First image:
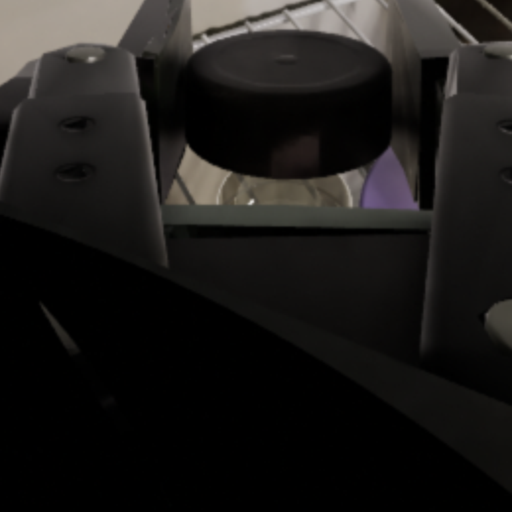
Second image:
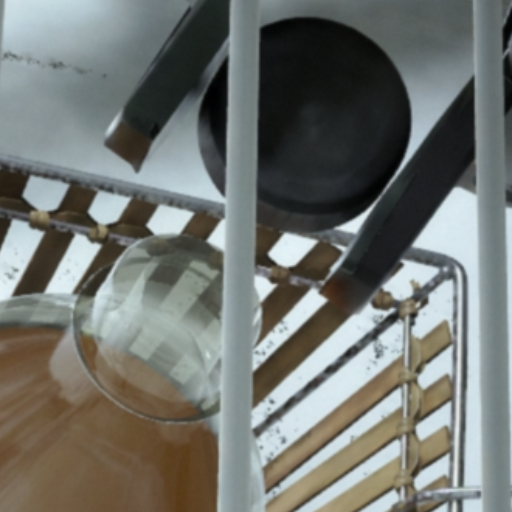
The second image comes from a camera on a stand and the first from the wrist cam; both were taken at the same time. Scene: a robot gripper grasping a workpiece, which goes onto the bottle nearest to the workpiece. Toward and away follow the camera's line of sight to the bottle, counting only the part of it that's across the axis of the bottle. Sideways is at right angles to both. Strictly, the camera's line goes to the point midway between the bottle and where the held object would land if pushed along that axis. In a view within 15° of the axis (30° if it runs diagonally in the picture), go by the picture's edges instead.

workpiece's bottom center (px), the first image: (287, 132)
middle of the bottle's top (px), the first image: (284, 198)
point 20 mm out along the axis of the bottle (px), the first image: (286, 120)
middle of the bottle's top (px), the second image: (188, 298)
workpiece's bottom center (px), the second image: (298, 134)
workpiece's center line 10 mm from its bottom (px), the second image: (310, 115)
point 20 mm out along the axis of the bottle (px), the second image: (232, 230)
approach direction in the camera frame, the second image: [-0.29, 0.49, 0.82]
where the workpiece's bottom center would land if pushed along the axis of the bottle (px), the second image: (228, 242)
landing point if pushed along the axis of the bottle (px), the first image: (284, 259)
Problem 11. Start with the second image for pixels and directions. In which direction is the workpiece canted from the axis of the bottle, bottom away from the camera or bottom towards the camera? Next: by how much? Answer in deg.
away, 22°
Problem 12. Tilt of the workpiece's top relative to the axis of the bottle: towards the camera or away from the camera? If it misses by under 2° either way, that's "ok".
towards
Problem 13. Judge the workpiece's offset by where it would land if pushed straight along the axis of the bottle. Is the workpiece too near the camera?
No
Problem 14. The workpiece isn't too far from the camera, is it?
Yes, it is.
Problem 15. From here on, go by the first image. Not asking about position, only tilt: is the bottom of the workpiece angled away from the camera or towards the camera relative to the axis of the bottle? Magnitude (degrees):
towards, 22°
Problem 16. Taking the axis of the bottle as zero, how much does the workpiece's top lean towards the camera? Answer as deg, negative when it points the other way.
-22
